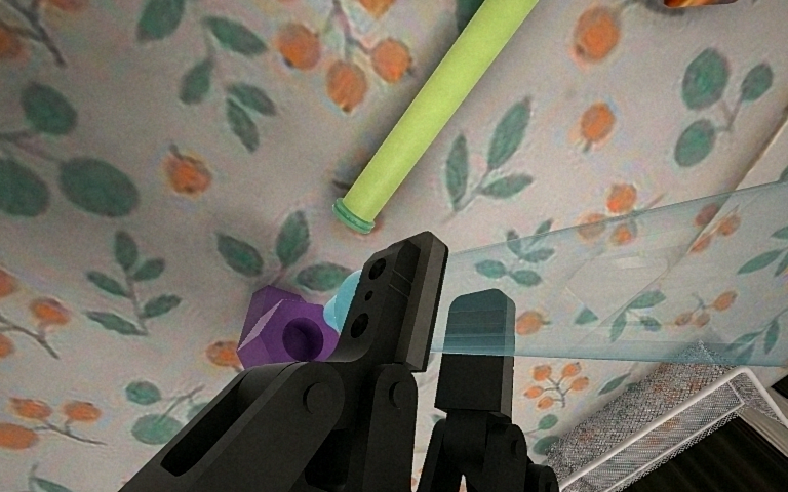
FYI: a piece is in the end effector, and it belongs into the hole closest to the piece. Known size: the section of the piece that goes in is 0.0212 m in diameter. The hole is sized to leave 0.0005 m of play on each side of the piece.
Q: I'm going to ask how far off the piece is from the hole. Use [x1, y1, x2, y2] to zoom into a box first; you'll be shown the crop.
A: [210, 170, 480, 440]
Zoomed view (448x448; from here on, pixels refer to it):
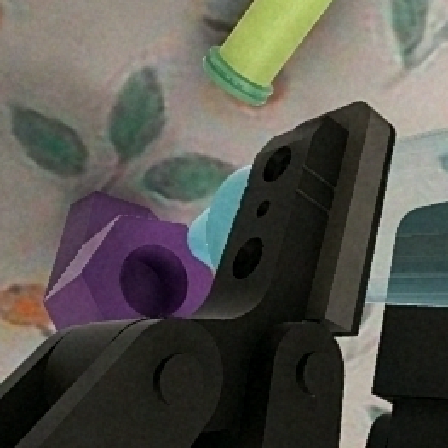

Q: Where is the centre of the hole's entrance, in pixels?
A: (155, 280)

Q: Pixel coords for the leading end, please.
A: (205, 238)

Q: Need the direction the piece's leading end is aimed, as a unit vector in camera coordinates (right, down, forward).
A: [-0.65, 0.19, 0.73]

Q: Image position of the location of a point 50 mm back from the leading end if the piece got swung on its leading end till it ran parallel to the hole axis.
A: (329, 158)

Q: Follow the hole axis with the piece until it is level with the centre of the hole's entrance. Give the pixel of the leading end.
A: (145, 276)

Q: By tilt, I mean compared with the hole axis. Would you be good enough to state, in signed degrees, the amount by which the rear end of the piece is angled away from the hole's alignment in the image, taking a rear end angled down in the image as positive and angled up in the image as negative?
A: +14.3°

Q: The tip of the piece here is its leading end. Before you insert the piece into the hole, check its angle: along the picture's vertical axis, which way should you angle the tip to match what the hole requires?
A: Down

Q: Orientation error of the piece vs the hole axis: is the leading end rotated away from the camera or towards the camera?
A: away

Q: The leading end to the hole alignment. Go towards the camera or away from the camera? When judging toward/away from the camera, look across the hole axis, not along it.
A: away
